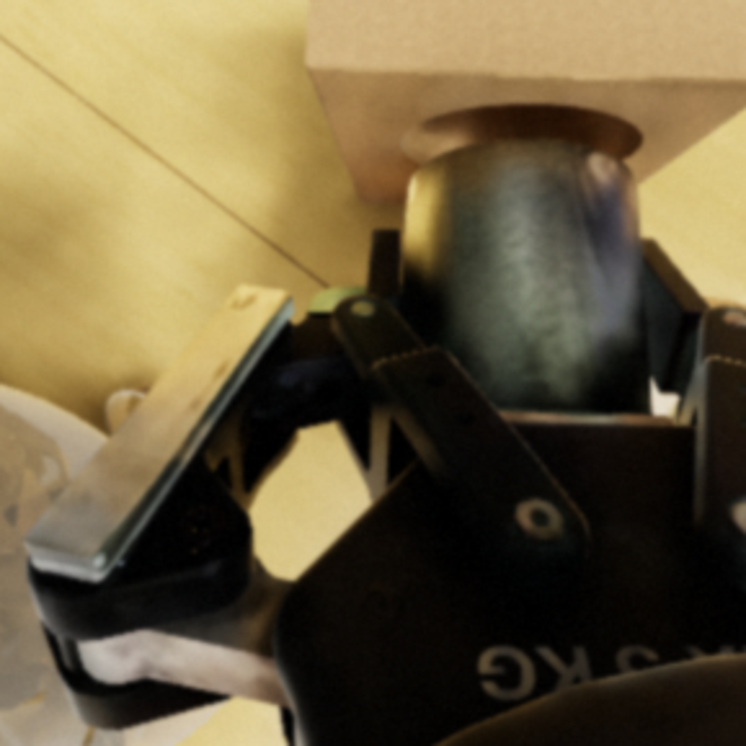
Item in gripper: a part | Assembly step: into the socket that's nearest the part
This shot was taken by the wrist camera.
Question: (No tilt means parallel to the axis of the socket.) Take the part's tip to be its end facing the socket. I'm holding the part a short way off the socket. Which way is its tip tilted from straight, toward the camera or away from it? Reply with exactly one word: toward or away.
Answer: away

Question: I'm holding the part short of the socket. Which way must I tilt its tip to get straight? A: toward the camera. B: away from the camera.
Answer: A
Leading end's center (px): (520, 182)
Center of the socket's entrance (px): (518, 148)
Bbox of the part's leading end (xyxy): [412, 134, 633, 217]
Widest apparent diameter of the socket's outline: 241 px
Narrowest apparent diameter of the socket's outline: 75 px
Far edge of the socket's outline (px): (518, 178)
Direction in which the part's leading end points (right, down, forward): [0.05, -0.97, 0.24]
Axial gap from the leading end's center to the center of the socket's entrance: 8.1 mm
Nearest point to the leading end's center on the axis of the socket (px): (518, 179)
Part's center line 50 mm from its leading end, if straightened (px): (517, 380)
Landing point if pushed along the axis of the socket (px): (520, 151)
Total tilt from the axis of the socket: 7°
